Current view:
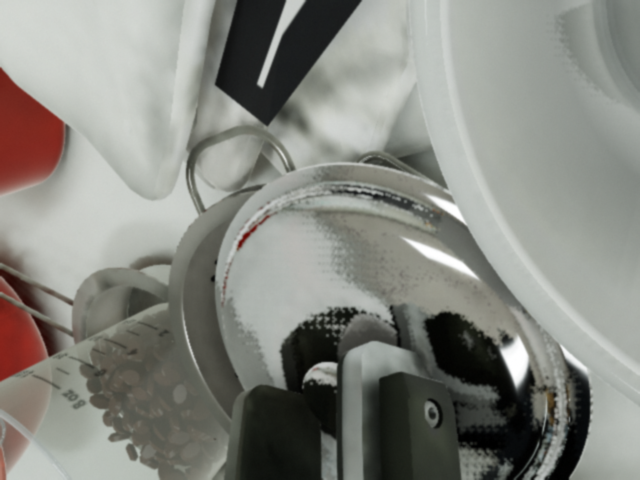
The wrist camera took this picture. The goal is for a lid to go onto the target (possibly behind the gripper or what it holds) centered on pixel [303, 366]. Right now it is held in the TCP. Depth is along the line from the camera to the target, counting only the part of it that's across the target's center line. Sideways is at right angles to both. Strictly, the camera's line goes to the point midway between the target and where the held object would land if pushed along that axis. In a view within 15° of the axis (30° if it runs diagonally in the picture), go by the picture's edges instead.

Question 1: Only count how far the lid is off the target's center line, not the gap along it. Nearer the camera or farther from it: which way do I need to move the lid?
Farther from it.

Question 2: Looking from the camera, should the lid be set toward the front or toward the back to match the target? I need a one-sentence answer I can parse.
It should be set toward the back.

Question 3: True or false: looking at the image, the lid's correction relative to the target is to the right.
False
